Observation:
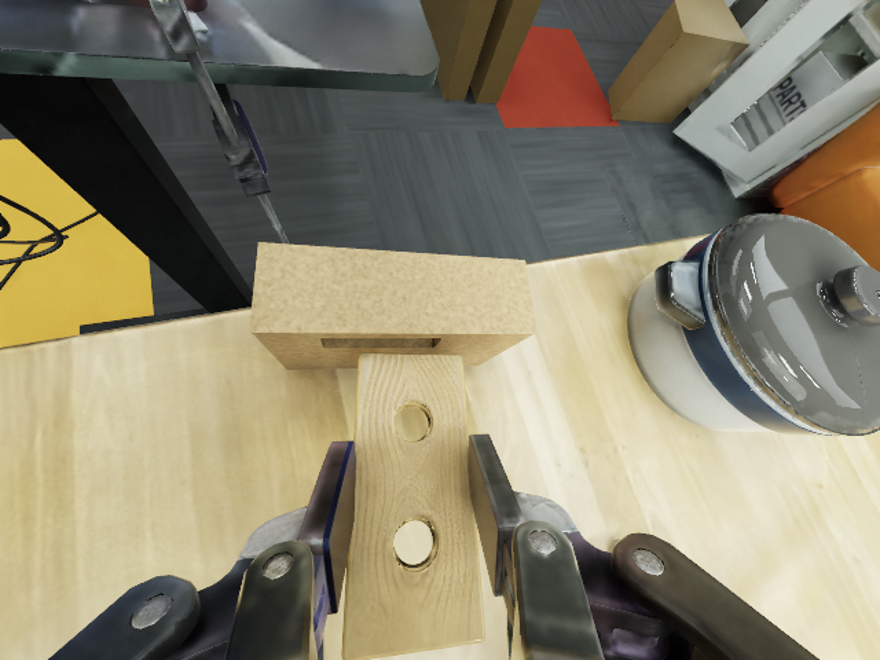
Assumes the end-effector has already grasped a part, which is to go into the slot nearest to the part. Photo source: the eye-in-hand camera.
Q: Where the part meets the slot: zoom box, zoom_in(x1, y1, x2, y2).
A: zoom_in(150, 160, 650, 660)
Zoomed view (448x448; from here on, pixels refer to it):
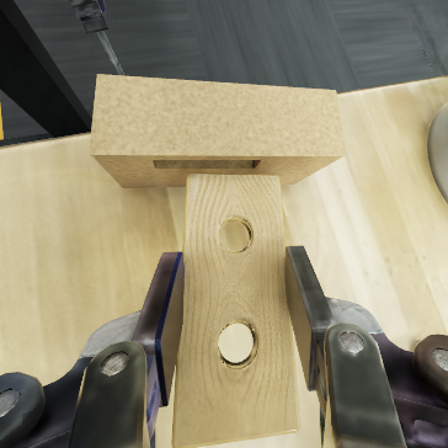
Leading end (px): (233, 176)
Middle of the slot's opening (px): (208, 164)
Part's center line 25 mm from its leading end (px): (234, 233)
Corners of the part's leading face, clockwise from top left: (187, 171), (279, 173), (274, 180), (187, 179)
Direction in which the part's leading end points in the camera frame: [-0.05, -0.90, 0.43]
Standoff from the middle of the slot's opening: 5.5 mm
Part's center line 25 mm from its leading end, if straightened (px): (236, 234)
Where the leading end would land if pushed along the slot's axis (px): (232, 164)

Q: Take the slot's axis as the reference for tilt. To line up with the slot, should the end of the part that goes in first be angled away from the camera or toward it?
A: toward

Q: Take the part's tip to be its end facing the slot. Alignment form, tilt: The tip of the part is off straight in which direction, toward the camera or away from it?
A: The tip is off straight by 8.6° away from the camera.

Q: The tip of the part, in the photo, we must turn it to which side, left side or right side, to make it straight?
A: left

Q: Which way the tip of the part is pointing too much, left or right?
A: It points too much to the right.

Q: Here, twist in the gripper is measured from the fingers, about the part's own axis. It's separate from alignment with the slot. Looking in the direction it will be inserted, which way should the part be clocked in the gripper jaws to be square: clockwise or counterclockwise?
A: Counterclockwise

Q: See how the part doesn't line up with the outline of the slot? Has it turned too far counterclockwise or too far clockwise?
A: counterclockwise

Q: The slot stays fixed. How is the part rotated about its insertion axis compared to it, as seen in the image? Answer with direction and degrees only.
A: counterclockwise 3.0 degrees
